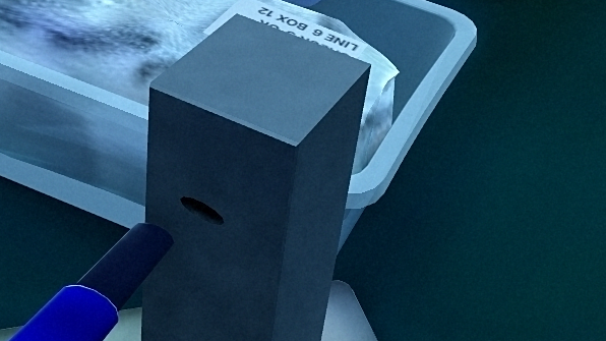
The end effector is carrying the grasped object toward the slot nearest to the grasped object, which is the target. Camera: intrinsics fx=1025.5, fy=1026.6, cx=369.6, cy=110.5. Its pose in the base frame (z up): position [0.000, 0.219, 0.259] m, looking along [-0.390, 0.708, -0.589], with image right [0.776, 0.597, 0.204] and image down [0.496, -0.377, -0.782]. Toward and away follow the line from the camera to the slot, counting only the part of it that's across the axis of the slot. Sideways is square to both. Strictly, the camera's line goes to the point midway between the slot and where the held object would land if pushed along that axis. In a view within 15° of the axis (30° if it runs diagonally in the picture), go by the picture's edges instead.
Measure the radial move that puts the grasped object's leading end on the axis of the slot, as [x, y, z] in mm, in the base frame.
[1.7, 0.4, -3.2]
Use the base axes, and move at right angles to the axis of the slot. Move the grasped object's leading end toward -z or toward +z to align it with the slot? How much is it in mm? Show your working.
Move to the right ≈ 3.0 mm, along [0.88, 0.20, -0.43]
Move away from the viewer ≈ 2.1 mm, along [-0.42, -0.10, -0.90]
z: 3.0 × -0.43 + 2.1 × -0.9 = -3.2 mm
Answer: -z, 3.2 mm
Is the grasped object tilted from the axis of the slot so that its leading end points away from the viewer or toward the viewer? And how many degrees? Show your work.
Leading end at [161, 226]
20 mm back along its center line: [92, 302]
If it were straight, that would be at [83, 304]
The difference has a component of 6.8 px toward the viewer
At about 3.95 px/mm, that's 6.8 / 3.95 = 1.7 mm
Its rear end leans asin(1.7 / 20) = 5° that way, so its leading end points away from the viewer
Answer: Away, 5 degrees
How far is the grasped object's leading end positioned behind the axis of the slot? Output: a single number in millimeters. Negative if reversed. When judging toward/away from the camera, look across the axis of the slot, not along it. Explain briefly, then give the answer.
Leading end at [161, 226], slot at [202, 210]
Gap along the axis ≈ 10.2 mm
Pushed straight in, it lands at [195, 192]
Its miss has a component of 8.4 px toward the viewer
Scale that way ≈ 3.93 px/mm
Offset = 8.4 / 3.93 = 2.1 mm
Answer: -2.1
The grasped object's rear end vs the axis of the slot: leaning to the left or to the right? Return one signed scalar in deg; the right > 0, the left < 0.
+2
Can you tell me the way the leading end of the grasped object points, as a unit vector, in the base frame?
[-0.29, 0.95, -0.06]
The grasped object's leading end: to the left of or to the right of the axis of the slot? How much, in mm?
Left, 3.0 mm
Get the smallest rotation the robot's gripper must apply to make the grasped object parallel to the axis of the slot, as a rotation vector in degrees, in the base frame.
[4, 1, -4]
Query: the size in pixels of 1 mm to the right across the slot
5.9
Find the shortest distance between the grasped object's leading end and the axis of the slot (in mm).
3.7 mm
